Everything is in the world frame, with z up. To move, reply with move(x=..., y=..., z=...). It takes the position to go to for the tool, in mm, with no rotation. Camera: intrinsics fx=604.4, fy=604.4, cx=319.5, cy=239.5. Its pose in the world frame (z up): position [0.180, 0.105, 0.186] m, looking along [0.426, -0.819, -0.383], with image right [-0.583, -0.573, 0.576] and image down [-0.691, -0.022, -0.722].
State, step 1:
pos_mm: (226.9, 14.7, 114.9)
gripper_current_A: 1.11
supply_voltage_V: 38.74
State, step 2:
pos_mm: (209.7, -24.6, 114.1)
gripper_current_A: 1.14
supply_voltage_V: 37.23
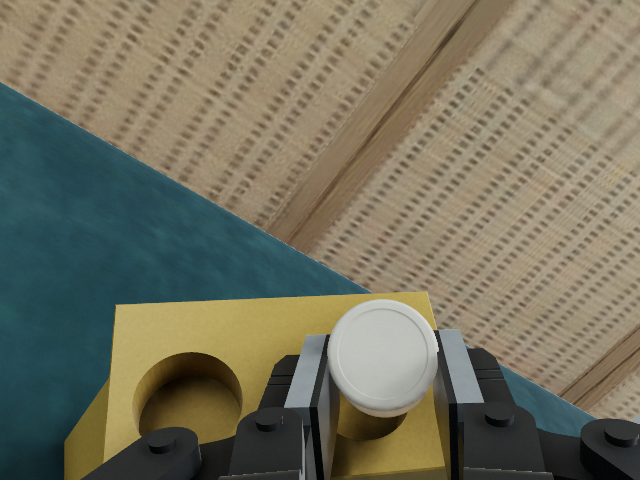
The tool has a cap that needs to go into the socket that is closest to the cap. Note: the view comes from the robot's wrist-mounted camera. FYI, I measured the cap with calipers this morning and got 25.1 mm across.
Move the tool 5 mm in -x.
move(x=204.7, y=-24.6, z=114.1)
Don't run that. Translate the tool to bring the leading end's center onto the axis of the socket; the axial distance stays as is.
move(x=210.8, y=-20.6, z=111.1)
